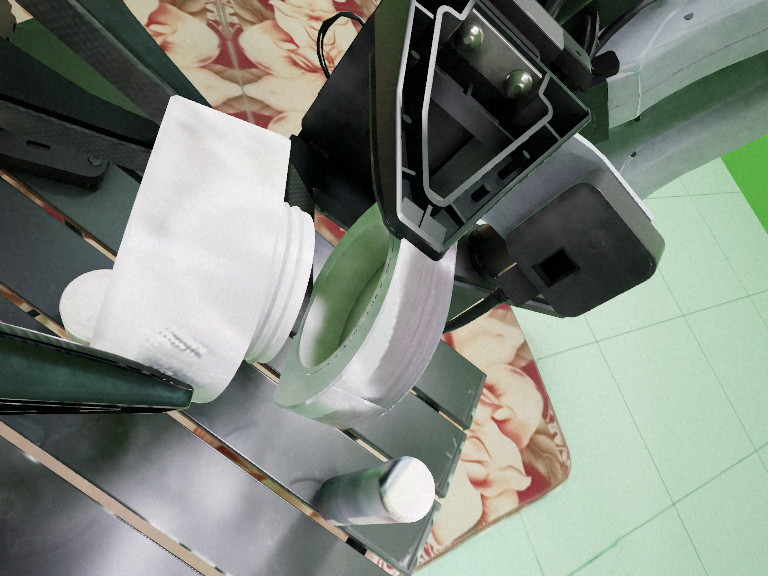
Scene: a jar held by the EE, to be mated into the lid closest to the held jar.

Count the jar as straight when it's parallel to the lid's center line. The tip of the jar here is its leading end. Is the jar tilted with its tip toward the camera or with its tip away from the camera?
It's tilted 5° with its tip away from the camera.
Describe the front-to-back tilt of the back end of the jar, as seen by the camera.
Leaning toward the camera
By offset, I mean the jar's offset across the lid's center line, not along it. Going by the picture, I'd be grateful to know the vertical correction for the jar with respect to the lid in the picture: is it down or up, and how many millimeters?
Up, 5.2 mm
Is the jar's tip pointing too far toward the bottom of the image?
No
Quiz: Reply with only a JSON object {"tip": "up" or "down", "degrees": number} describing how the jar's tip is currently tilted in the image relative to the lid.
{"tip": "up", "degrees": 11}
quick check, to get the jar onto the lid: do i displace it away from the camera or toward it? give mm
toward the camera, 2.1 mm
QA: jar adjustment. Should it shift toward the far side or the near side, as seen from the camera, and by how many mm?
Near side, 2.1 mm
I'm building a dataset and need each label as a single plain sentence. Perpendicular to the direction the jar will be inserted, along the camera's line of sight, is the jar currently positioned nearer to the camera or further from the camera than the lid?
It is positioned further from the camera.
